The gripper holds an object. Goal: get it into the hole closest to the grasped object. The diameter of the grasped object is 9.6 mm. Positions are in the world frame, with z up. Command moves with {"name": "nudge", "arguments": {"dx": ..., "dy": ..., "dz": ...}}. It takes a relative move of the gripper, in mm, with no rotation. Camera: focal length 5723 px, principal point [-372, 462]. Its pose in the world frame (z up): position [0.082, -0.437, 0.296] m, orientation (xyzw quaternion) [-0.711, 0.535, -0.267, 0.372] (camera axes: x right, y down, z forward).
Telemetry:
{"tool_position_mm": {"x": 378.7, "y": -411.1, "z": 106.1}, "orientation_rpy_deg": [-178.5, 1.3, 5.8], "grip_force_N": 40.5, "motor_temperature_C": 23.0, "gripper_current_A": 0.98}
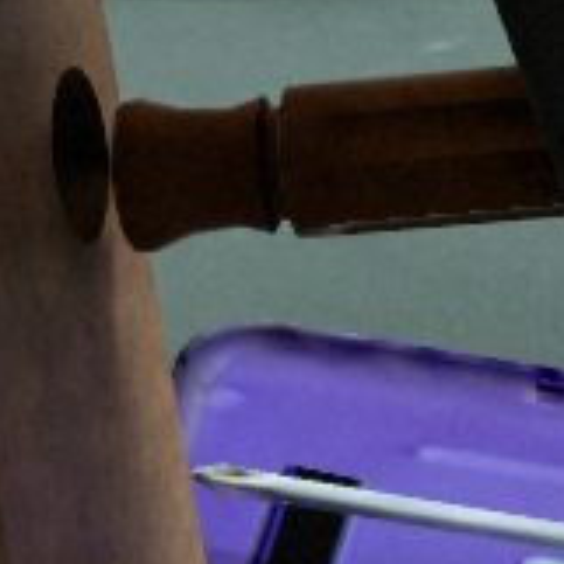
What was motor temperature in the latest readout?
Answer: 23.0 C
